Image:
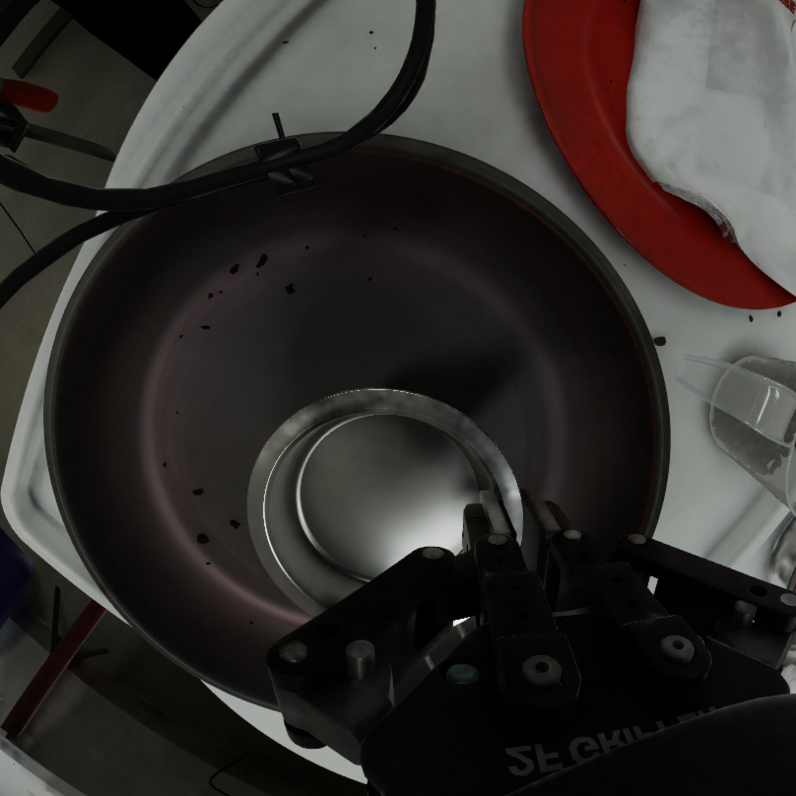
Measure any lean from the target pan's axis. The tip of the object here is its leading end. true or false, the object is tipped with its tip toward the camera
false
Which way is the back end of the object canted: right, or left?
It's canted left.
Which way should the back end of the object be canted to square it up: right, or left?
It should be canted right.
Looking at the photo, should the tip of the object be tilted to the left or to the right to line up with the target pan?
To the left.
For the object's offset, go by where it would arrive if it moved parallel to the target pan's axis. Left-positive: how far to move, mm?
21.8 mm
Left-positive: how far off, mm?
-21.8 mm
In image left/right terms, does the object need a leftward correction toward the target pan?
Yes
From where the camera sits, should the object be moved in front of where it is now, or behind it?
behind
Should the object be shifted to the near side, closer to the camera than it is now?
No
